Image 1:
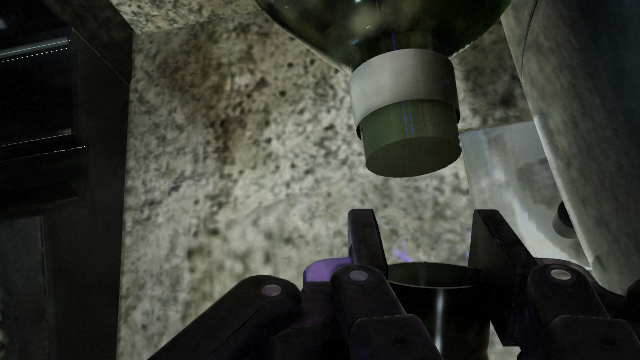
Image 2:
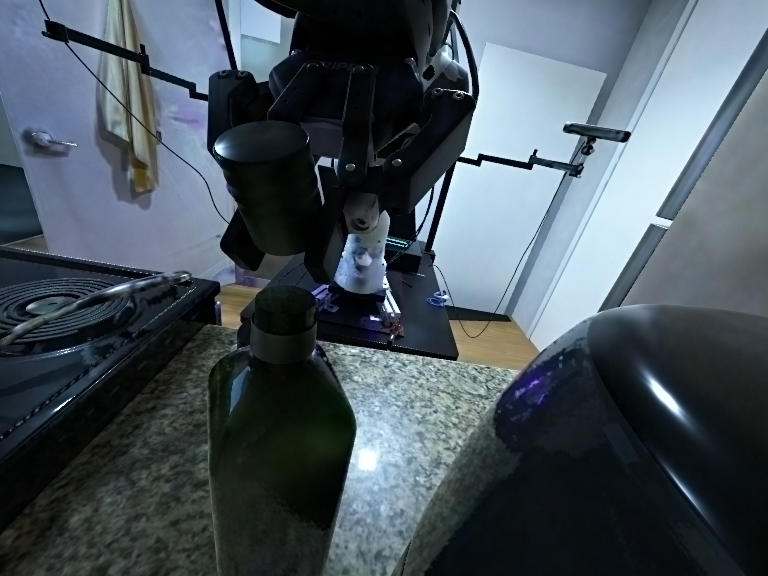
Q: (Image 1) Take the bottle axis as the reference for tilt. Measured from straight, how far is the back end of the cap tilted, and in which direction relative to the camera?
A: 26°, away from the camera

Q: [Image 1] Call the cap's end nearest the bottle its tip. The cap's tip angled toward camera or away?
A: toward

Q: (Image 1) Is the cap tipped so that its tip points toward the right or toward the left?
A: Its tip points toward the right.
